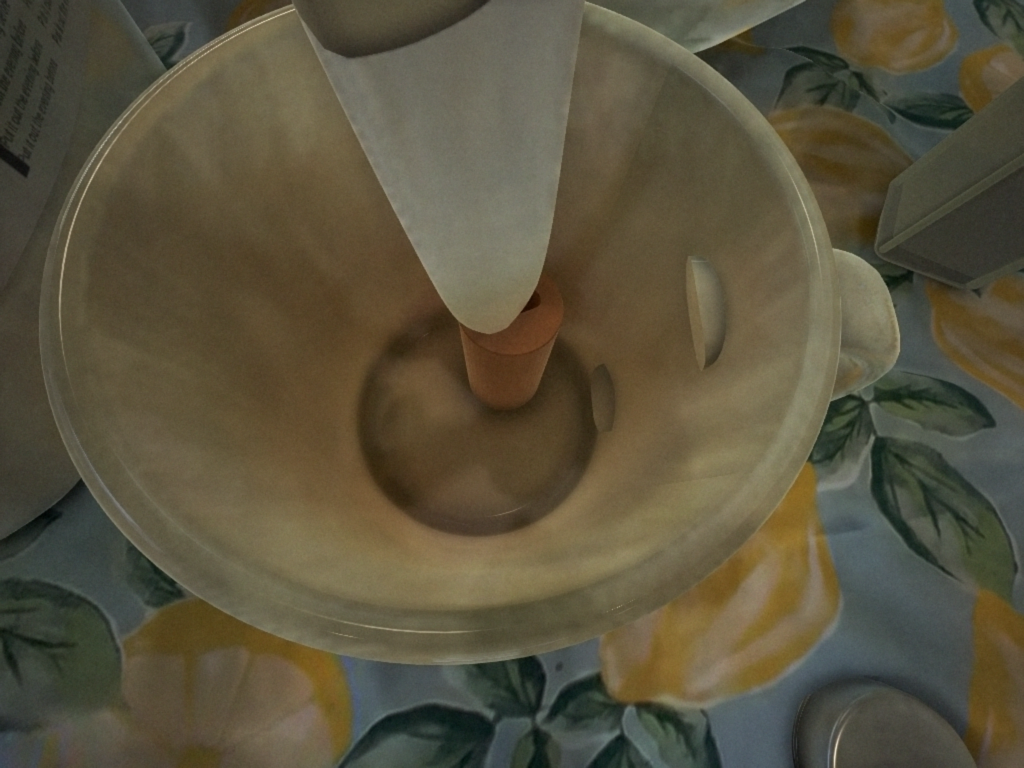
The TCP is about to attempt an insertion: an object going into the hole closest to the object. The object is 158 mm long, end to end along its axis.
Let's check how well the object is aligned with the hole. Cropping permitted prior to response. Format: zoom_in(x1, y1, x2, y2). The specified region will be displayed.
zoom_in(300, 30, 760, 490)
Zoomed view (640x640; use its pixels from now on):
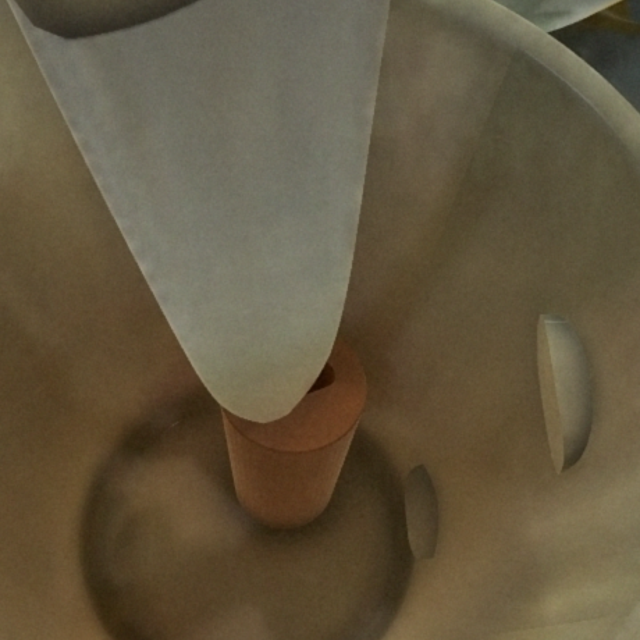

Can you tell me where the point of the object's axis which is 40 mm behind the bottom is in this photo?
(256, 287)

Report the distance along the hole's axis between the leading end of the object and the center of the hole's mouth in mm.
9 mm

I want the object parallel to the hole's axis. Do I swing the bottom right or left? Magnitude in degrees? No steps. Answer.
left, 1 degree

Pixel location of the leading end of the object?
(273, 413)

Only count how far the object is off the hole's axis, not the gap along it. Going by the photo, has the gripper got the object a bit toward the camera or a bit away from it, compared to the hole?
A bit toward the camera, 10 mm.

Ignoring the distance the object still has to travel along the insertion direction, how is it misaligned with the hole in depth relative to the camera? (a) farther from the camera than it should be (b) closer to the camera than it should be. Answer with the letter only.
b

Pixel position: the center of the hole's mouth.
(292, 383)

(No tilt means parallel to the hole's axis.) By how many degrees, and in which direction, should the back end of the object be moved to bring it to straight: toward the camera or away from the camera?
14°, away from the camera

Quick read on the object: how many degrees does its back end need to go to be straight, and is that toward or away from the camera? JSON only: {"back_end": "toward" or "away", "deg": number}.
{"back_end": "away", "deg": 14}

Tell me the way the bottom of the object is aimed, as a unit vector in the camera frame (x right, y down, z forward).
[-0.01, 0.06, 1.00]

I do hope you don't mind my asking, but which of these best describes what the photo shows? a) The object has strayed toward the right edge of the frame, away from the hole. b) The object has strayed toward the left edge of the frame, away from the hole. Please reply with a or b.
b

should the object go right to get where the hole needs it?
yes

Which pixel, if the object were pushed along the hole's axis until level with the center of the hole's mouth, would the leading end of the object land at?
(272, 438)
